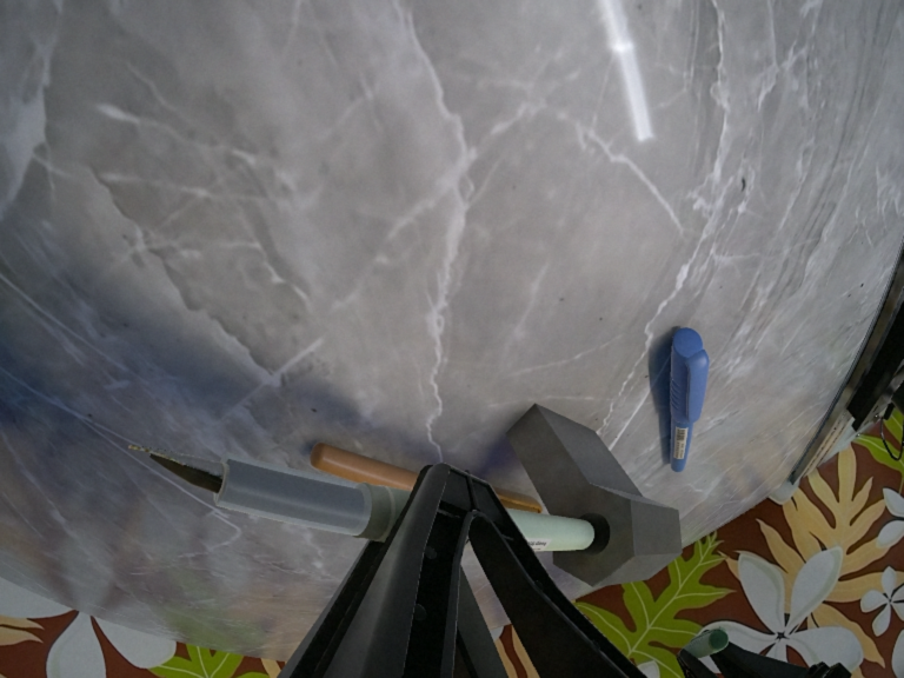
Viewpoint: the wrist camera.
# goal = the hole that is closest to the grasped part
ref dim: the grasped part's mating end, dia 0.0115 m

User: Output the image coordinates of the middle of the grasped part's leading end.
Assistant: (583, 534)
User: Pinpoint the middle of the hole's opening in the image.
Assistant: (590, 534)
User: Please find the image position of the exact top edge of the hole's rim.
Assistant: (593, 512)
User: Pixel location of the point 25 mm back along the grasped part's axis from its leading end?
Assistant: (535, 532)
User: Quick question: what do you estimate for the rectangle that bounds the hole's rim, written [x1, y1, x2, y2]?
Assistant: [571, 512, 610, 555]
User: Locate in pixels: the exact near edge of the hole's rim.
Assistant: (610, 535)
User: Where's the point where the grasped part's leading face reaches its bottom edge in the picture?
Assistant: (582, 549)
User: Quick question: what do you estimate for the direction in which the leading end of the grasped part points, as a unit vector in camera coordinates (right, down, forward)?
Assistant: [0.75, 0.35, 0.56]
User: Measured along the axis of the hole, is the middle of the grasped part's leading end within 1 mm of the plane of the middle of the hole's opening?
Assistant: Yes
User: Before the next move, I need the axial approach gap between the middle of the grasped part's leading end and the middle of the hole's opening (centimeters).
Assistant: 0.05
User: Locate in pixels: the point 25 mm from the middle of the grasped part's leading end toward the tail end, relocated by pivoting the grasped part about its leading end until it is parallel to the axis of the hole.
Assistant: (539, 530)
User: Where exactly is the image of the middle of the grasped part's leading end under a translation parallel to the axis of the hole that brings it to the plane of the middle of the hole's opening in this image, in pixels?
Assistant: (584, 534)
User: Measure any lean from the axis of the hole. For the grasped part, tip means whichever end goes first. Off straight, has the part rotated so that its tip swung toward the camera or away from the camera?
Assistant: Toward the camera
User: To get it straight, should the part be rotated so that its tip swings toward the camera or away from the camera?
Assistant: Away from the camera
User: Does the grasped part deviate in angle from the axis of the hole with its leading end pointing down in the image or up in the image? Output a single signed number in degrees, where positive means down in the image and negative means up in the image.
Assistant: -1
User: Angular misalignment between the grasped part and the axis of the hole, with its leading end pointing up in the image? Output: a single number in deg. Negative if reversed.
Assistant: 1
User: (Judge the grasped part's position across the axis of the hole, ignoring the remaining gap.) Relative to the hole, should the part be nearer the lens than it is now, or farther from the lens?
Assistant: Nearer
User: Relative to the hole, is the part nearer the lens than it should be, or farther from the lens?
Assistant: Farther
